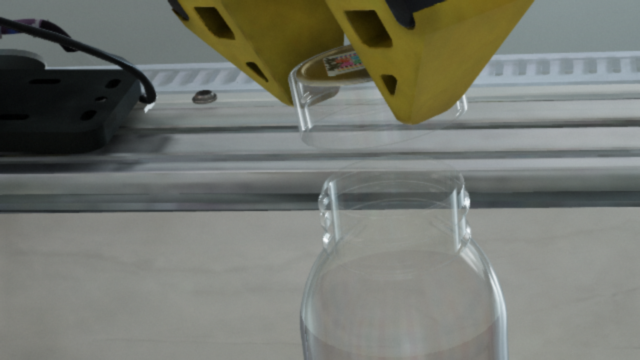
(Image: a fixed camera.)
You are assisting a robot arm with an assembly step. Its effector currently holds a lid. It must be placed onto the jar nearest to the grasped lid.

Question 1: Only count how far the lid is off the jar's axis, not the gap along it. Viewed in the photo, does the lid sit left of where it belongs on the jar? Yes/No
Yes

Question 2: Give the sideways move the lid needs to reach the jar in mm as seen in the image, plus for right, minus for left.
+0.7 mm

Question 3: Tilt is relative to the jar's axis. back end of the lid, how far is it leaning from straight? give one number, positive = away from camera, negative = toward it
+7°

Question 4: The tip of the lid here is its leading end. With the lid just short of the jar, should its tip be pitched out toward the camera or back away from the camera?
Back away from the camera

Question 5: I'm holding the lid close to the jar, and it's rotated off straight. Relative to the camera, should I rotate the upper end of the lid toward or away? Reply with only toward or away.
toward

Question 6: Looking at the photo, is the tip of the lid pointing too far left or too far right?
It's pointing too far right.

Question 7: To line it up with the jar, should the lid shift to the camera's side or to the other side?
the camera's side

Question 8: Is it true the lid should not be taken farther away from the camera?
Yes
